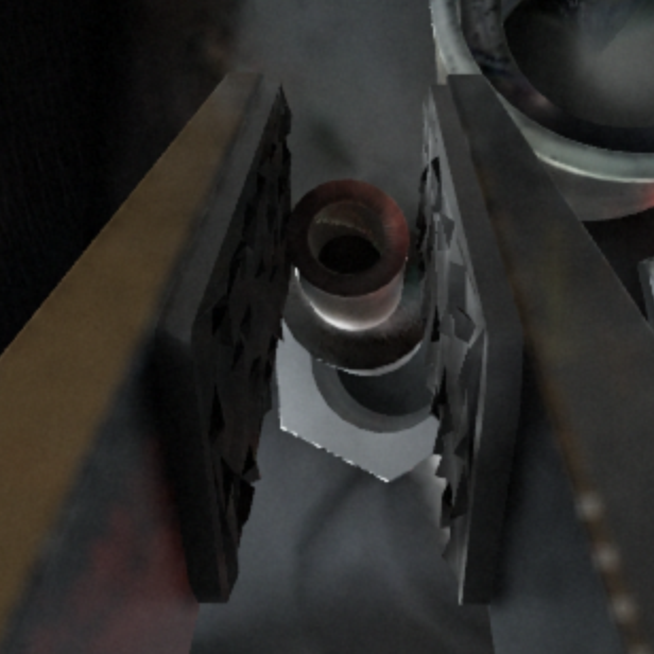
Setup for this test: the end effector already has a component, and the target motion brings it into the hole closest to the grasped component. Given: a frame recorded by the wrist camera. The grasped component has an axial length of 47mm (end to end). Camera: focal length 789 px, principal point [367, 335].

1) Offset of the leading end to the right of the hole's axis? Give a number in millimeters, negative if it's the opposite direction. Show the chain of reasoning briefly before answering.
Leading end at [367, 315], hole at [381, 360]
Gap along the axis ≈ 3.1 mm
Pushed straight in, it lands at [369, 316]
Its miss has a component of 11.8 px left
Scale that way ≈ 6.03 px/mm
Offset = 11.8 / 6.03 = 2.0 mm
Answer: -2.0
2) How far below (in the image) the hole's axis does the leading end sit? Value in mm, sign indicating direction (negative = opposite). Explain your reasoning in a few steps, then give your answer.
Leading end at [367, 315], hole at [381, 360]
Gap along the axis ≈ 3.1 mm
Pushed straight in, it lands at [369, 316]
Its miss has a component of 44.1 px toward the top of the picture
Scale that way ≈ 6.06 px/mm
Offset = 44.1 / 6.06 = 7.3 mm
Answer: -7.3
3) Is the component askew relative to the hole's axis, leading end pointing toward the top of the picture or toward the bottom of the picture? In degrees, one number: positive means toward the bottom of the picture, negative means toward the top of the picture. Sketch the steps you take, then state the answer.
Leading end at [367, 315]
30 mm back along its center line: [356, 275]
If it were straight, that would be at [344, 309]
The difference has a component of 34.0 px toward the top of the picture
At about 8.09 px/mm, that's 34.0 / 8.09 = 4.2 mm
Its back end leans asin(4.2 / 30) = 8° that way, so its leading end points toward the bottom of the picture
Answer: 8
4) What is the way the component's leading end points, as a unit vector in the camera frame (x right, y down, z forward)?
[0.05, 0.14, 0.99]
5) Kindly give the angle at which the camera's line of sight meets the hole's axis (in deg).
5
